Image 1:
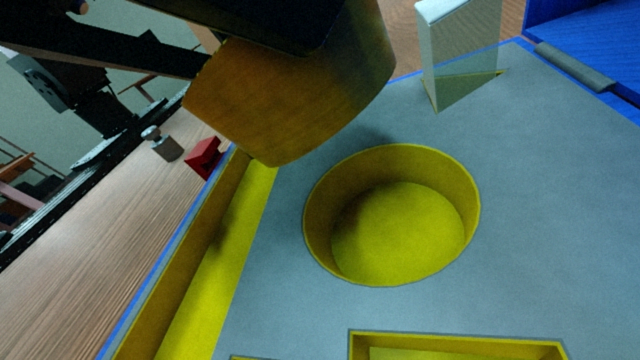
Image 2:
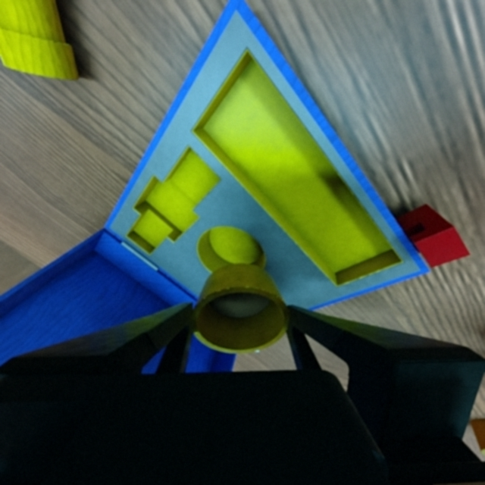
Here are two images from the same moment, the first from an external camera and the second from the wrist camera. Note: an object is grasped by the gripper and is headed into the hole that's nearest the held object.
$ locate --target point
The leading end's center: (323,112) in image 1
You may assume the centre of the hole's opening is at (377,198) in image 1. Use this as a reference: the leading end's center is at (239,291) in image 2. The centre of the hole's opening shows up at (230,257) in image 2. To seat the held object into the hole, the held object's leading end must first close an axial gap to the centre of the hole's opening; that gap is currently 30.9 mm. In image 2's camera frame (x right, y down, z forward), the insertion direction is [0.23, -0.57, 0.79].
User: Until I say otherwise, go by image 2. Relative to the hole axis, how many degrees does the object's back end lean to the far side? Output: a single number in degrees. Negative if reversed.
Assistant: -10
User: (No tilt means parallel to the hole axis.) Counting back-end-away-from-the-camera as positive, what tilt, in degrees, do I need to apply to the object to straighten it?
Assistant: 10 degrees
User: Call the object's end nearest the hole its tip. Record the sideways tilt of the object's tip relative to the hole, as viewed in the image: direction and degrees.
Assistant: Left, 13°
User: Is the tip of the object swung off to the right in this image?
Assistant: No.
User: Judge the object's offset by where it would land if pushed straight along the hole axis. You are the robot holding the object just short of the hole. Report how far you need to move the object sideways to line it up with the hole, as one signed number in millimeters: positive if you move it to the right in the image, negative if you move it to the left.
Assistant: -15.8 mm
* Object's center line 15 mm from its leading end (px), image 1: (292,71)
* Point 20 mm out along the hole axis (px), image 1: (360,156)
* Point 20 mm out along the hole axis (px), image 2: (222,274)
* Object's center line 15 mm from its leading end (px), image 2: (240,309)
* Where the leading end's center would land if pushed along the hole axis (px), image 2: (248,262)
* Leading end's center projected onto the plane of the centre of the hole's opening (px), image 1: (353,176)
